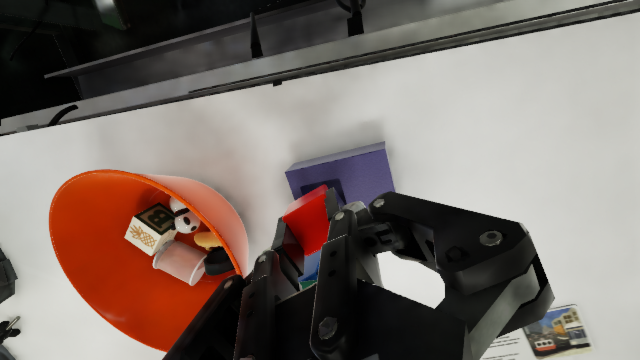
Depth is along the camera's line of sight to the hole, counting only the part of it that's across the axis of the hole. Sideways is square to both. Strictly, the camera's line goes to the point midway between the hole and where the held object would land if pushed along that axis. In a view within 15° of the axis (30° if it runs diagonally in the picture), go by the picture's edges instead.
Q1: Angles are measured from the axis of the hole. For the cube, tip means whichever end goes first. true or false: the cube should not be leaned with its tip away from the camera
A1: true
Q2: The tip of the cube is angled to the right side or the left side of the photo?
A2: It is angled to the left side.
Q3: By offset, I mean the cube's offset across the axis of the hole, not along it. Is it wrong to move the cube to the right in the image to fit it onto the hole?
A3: No
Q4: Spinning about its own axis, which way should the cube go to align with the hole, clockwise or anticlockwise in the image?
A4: It should go clockwise.
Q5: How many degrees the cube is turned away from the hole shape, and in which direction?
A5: 15° counterclockwise
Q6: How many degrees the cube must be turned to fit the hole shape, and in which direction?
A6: 15° clockwise
